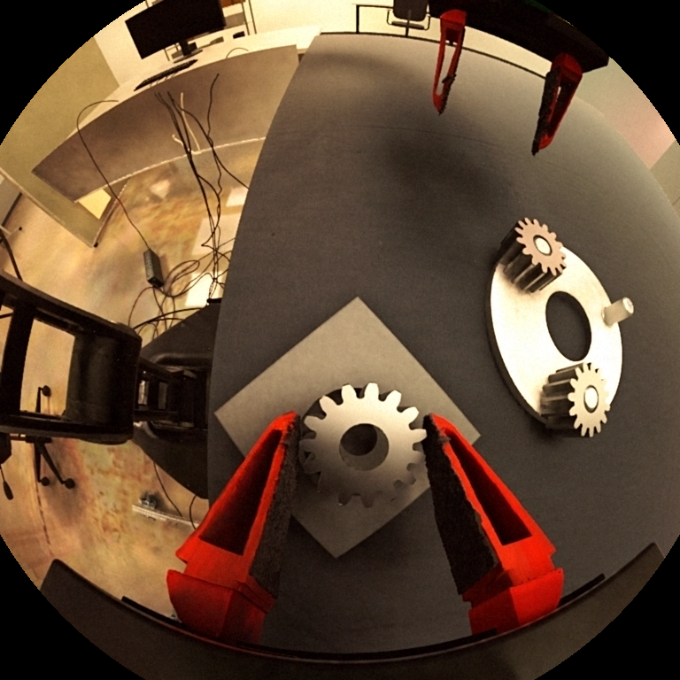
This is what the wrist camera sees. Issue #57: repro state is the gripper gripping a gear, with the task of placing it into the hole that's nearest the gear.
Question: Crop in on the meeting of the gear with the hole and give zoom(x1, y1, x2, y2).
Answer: zoom(270, 370, 480, 580)
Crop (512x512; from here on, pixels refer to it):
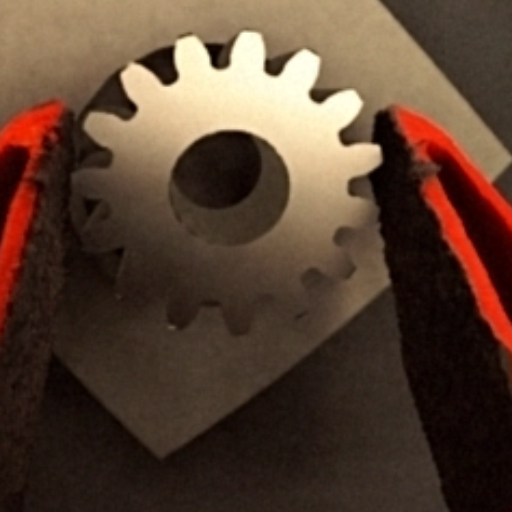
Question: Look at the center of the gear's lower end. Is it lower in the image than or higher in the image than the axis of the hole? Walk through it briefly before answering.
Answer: Leading end at (216,165), hole at (201,178)
Gap along the axis ≈ 1.9 mm
Pushed straight in, it lands at (215,164)
Its miss has a component of 13.8 px up in the image
Scale that way ≈ 5.71 px/mm
Offset = 13.8 / 5.71 = 2.4 mm
Final answer: higher
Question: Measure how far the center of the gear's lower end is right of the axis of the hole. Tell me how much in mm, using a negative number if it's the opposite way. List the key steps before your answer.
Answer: Leading end at (216,165), hole at (201,178)
Gap along the axis ≈ 1.9 mm
Pushed straight in, it lands at (215,164)
Its miss has a component of 14.7 px right
Scale that way ≈ 5.87 px/mm
Offset = 14.7 / 5.87 = 2.5 mm
Final answer: +2.5
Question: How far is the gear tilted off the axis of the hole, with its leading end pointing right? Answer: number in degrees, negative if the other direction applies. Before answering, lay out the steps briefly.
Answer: Leading end at (216,165)
20 mm back along its center line: (226,182)
If it were straight, that would be at (223,178)
The difference has a component of 3.4 px right
At about 7.25 px/mm, that's 3.4 / 7.25 = 0.5 mm
Its tail end leans asin(0.5 / 20) = 1° that way, so its leading end points left
Final answer: -1
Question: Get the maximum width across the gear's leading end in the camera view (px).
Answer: 249 px
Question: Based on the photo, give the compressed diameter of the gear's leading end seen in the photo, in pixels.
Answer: 240 px
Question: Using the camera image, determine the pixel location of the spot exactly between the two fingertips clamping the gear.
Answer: (221,147)
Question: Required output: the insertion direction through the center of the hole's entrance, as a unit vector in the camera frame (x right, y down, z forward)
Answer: [0.02, 0.27, 0.96]
